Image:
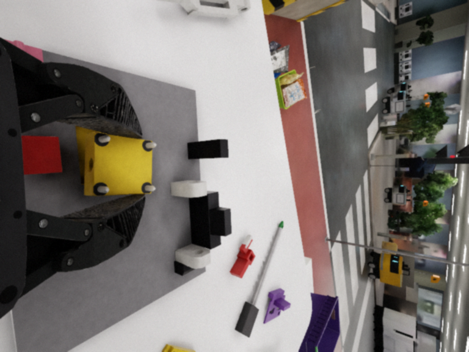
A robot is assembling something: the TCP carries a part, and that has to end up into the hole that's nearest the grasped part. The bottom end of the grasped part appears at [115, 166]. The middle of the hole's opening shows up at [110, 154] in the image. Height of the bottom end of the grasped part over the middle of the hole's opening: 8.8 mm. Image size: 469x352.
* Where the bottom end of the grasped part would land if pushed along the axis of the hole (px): [110, 166]
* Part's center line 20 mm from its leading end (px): [126, 165]
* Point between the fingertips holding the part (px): [140, 166]

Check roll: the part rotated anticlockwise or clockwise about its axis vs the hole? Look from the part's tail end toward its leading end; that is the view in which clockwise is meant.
Clockwise

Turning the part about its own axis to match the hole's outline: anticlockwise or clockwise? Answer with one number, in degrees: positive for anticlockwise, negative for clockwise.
6.4

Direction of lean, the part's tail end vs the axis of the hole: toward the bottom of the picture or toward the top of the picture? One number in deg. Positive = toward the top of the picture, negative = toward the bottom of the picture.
0.6
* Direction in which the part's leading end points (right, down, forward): [-0.78, -0.01, 0.62]

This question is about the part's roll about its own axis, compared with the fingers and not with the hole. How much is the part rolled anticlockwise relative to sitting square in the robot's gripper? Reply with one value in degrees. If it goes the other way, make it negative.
-3.8
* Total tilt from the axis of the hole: 0.9°
